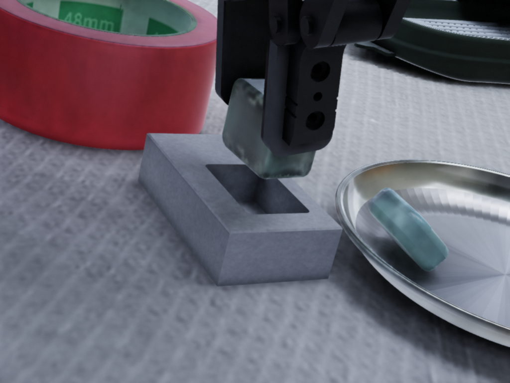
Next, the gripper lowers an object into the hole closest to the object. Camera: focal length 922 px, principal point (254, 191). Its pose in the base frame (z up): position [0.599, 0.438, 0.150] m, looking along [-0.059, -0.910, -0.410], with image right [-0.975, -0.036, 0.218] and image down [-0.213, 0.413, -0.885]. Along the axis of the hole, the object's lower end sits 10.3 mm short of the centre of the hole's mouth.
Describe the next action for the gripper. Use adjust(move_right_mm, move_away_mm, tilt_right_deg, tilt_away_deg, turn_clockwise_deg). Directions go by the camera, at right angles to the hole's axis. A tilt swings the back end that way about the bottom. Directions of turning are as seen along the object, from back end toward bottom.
adjust(-0.1, 0.4, 0, 0, 5)

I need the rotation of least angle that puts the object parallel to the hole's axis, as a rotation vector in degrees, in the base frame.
[1, 0, 0]

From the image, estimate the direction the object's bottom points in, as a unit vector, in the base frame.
[0.00, -0.01, -1.00]
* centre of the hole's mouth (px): (256, 187)
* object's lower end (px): (263, 161)
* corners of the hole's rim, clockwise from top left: (203, 164), (263, 164), (311, 212), (248, 214)
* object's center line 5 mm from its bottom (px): (266, 148)
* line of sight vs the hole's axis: 66 deg
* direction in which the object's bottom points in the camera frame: [-0.22, 0.88, 0.42]
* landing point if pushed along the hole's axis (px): (256, 188)
